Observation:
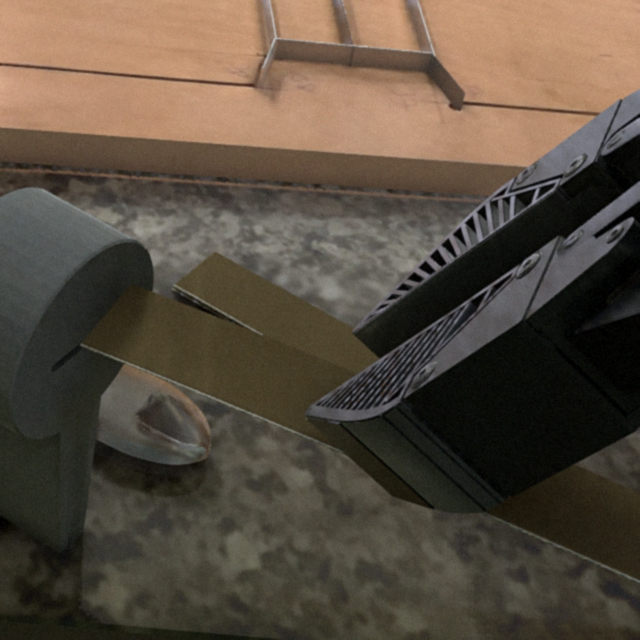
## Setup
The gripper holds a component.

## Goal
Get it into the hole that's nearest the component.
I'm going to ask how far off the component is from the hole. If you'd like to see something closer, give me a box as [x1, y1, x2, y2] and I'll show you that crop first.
[10, 110, 390, 490]
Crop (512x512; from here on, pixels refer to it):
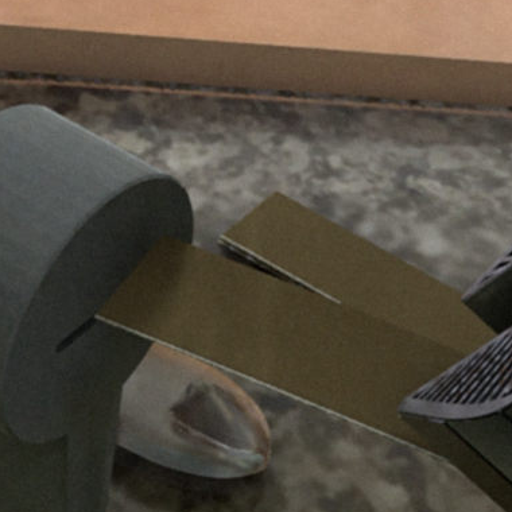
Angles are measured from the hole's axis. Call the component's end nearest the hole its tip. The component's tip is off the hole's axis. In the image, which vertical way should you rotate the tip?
Up
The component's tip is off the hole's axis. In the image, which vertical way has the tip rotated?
Down
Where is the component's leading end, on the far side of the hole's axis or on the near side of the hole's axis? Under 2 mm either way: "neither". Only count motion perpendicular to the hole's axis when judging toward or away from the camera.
Near side
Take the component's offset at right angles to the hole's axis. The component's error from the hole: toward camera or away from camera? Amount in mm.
Toward camera, 10.1 mm.
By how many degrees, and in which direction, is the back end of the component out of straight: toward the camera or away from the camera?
6°, away from the camera
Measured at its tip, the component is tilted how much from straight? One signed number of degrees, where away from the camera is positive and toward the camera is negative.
-6°
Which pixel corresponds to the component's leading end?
(130, 275)
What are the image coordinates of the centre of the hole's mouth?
(103, 311)
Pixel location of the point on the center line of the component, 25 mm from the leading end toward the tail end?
(264, 331)
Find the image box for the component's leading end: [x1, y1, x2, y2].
[95, 233, 164, 317]
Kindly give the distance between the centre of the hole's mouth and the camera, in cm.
31.5 cm
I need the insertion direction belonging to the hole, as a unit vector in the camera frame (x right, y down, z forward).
[-0.84, -0.46, 0.29]
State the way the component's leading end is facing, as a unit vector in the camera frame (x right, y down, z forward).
[-0.91, -0.37, 0.18]
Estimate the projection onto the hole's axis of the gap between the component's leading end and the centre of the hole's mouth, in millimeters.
5.5 mm
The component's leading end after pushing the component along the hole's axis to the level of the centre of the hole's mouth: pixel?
(104, 260)
